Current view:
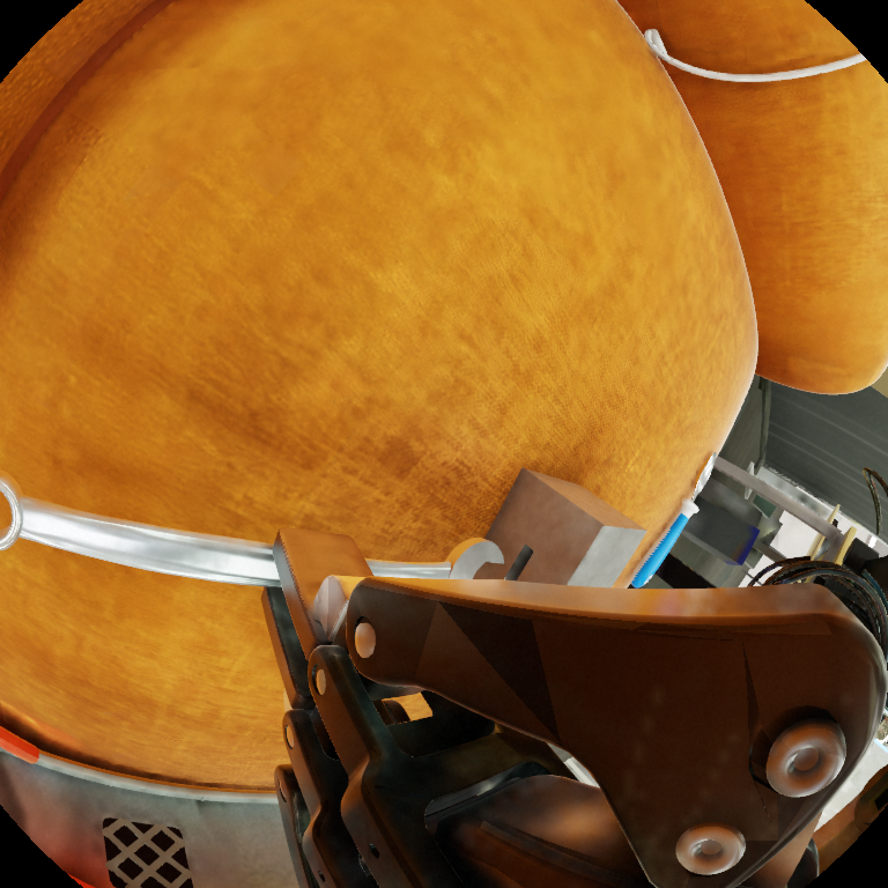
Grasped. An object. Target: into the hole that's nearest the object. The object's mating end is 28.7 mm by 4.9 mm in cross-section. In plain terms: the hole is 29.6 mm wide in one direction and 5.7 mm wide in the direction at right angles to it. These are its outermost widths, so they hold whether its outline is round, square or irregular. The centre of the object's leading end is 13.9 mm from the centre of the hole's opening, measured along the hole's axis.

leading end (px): [497, 576]
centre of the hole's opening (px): [512, 576]
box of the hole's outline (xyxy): [491, 543, 534, 606]
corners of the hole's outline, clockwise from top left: [525, 543], [534, 551], [499, 606], [491, 598]
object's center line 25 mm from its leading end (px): [449, 576]
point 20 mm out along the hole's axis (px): [479, 577]
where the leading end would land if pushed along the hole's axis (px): [519, 575]
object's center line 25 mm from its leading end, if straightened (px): [448, 577]

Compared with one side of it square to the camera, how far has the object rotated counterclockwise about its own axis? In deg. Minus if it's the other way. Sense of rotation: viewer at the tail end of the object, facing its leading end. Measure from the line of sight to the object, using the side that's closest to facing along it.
-18

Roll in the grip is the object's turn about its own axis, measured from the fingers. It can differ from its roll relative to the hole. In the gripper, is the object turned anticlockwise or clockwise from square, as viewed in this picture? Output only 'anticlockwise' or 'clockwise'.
anticlockwise

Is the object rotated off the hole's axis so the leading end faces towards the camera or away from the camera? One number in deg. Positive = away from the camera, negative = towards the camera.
0

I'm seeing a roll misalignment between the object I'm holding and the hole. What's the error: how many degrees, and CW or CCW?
21° CCW

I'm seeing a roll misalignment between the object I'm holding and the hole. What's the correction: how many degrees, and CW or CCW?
21° CW

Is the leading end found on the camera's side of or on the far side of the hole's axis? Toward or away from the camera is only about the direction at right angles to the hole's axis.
camera's side

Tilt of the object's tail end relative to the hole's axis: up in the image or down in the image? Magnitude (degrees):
1° up
